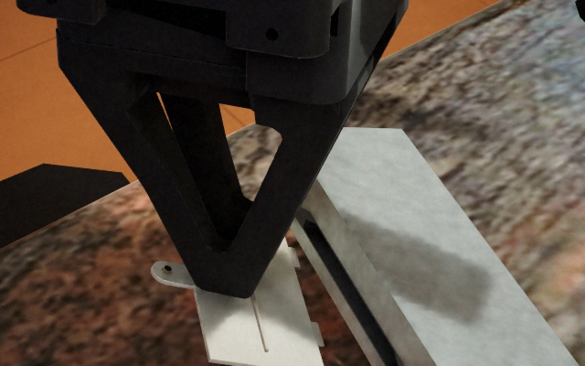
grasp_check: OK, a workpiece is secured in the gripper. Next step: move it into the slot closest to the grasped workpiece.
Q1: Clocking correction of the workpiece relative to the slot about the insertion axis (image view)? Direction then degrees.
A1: CCW 4 deg
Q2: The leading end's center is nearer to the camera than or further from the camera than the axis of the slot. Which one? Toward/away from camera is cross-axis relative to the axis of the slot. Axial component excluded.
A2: Further
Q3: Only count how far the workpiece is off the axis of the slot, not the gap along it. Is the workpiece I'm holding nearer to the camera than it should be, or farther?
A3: It's farther than it should be.
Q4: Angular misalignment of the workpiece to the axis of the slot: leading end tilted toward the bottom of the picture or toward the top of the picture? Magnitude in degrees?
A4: 10° down
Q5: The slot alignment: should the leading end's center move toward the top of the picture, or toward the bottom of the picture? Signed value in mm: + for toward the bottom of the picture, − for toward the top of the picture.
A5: -1
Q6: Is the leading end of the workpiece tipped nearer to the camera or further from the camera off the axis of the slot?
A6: Nearer
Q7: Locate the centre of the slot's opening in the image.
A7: [349, 292]
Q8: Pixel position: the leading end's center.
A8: [308, 295]
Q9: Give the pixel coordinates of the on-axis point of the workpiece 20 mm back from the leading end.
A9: [239, 284]
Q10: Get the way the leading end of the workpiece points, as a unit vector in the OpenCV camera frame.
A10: [0.90, 0.18, 0.40]
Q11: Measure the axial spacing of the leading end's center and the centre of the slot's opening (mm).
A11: 3
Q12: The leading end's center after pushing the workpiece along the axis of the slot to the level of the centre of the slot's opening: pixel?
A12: [319, 295]
